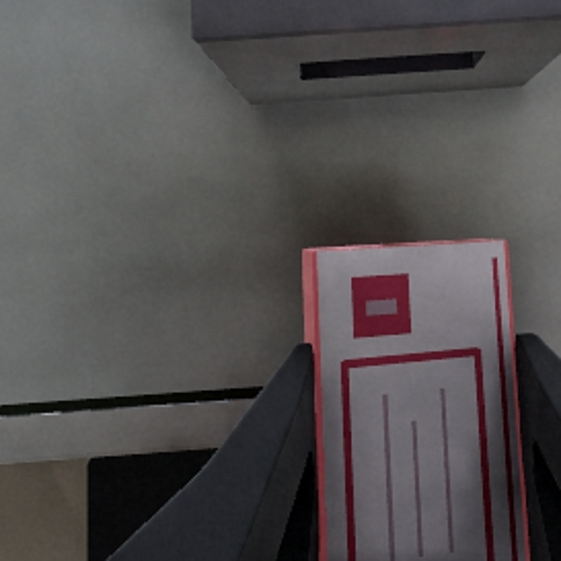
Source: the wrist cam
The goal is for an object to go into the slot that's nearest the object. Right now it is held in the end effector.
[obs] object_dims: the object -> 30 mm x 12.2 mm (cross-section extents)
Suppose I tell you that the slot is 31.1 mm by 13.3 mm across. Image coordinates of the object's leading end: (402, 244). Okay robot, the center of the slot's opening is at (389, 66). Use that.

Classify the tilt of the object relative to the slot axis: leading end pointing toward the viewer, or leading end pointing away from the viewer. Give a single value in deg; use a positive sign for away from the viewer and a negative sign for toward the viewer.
-0.7
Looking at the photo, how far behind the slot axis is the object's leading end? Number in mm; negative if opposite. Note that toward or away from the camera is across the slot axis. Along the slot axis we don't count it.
-6.2
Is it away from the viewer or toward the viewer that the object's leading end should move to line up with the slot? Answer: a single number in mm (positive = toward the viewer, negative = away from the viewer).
-6.2
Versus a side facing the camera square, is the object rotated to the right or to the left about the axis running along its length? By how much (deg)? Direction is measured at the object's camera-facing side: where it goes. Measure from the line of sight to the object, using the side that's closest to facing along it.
Right, 14.9°
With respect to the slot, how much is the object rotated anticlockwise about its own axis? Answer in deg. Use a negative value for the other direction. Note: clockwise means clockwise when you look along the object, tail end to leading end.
-11.3
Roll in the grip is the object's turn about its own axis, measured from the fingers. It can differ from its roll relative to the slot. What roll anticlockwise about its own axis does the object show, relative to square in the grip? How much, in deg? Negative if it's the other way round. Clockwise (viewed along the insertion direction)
-14.6
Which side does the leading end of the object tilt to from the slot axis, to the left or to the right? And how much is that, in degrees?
Right, 1.7°
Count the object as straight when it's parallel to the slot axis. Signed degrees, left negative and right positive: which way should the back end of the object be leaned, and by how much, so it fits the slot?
+1.7°
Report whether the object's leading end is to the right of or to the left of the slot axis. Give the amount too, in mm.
Left, 0.2 mm
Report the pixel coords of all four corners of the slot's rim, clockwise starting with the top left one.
(294, 63), (486, 50), (473, 68), (301, 80)
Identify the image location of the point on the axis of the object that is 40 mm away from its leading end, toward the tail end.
(416, 518)
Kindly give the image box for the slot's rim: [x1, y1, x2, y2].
[294, 50, 486, 80]
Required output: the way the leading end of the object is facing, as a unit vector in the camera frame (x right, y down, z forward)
[-0.05, -0.99, 0.14]
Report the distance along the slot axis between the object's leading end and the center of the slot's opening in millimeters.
29.8 mm
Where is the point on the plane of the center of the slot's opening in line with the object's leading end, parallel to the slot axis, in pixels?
(387, 57)
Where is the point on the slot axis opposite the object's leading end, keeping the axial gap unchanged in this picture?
(403, 243)
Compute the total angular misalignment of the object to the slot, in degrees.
1.8°
